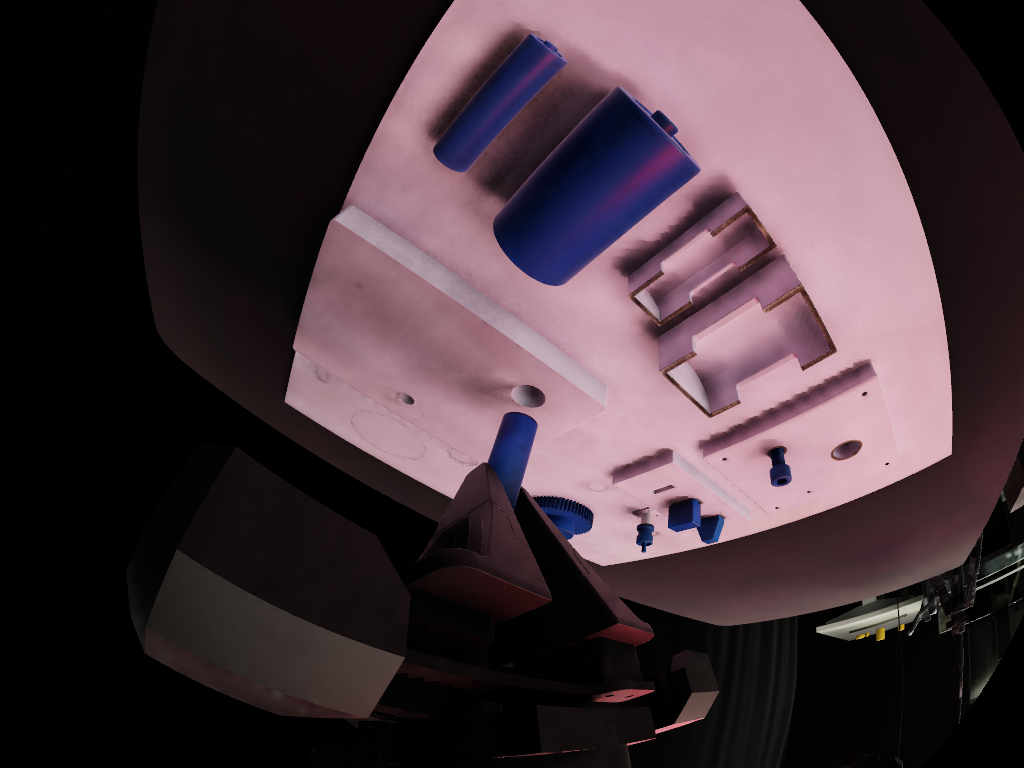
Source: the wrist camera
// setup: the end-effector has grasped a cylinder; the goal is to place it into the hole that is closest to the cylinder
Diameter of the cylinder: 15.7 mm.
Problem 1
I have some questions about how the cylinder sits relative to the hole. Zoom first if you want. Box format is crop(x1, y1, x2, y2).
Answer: crop(390, 350, 610, 570)
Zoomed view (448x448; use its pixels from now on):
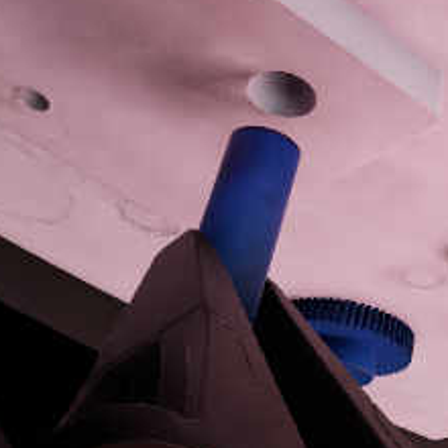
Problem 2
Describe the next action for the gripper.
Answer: Tilt the cylinder's rear end 4° closer to the camera, pivoting on its leading end. Shift the cylinder 9.7 mm farther from the camera. Then guide it straight in.
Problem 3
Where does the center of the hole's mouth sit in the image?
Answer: x=281, y=95
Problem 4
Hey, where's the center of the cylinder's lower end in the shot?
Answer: x=265, y=145
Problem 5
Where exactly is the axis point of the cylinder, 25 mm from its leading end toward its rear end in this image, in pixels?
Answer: x=233, y=249
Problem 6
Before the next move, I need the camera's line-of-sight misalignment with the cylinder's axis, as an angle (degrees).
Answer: 60°
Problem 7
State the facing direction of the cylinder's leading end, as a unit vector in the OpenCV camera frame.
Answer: [0.27, -0.77, 0.58]
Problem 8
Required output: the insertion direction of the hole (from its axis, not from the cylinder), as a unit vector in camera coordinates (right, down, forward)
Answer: [0.23, -0.74, 0.63]
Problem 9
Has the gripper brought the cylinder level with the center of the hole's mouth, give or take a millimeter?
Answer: No
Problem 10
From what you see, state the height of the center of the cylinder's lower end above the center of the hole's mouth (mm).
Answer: 21.8 mm
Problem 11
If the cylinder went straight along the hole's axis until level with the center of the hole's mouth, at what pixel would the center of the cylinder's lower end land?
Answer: x=286, y=69
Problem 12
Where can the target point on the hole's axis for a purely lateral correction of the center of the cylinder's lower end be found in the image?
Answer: x=261, y=169
